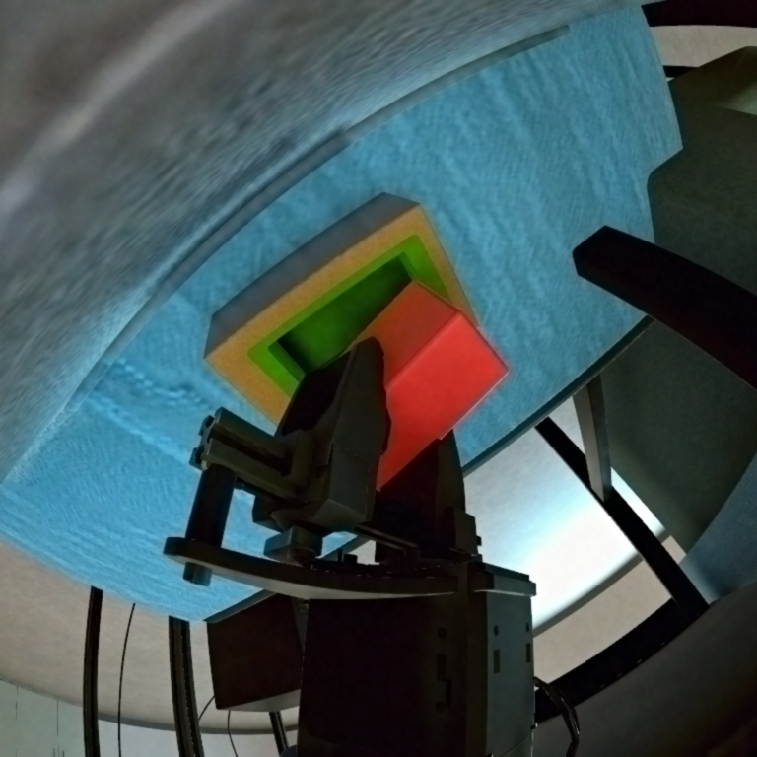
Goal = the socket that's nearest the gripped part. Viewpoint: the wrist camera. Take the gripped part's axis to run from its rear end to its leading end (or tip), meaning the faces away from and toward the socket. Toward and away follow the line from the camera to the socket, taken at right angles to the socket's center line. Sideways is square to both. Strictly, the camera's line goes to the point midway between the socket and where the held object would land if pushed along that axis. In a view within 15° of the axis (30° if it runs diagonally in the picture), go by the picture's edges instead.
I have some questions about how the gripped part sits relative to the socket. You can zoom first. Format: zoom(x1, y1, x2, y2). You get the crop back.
zoom(160, 210, 490, 540)
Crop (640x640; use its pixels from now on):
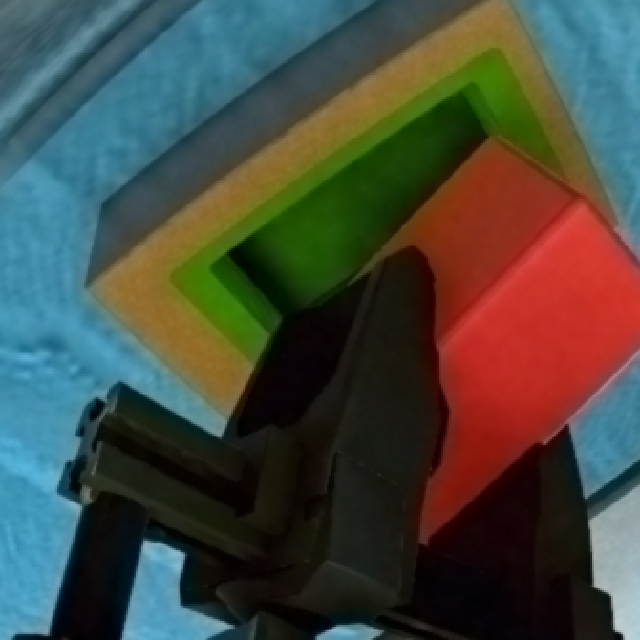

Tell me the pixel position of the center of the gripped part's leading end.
[424, 308]

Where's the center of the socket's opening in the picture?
[380, 230]

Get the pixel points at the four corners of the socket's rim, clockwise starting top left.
[206, 267], [474, 79], [540, 199], [298, 365]

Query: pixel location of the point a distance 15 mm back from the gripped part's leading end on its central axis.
[454, 352]

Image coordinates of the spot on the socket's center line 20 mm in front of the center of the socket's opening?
[409, 280]

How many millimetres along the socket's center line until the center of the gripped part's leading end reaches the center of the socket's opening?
19.3 mm

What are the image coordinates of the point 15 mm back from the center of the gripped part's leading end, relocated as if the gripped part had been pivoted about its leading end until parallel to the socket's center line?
[452, 356]

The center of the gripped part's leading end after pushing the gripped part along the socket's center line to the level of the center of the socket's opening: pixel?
[395, 257]

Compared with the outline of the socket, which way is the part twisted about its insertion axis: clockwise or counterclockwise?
It's twisted counterclockwise.

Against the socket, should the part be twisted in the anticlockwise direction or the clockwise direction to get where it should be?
clockwise

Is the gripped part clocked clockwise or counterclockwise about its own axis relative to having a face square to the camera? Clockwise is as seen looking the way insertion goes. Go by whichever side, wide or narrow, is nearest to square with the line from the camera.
counterclockwise

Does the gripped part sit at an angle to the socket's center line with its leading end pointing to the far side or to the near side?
far side

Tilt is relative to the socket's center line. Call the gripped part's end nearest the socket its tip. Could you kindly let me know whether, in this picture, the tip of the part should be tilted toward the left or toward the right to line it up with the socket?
The tip should be tilted toward the right.

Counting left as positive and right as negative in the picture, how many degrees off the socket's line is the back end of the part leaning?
-2°

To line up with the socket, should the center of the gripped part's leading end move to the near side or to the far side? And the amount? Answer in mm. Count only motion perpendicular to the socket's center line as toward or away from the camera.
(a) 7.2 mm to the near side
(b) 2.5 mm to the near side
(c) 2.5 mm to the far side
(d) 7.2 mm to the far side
a

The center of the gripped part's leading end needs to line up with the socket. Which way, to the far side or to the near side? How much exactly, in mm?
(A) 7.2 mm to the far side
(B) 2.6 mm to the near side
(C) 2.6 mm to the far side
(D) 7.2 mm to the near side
D
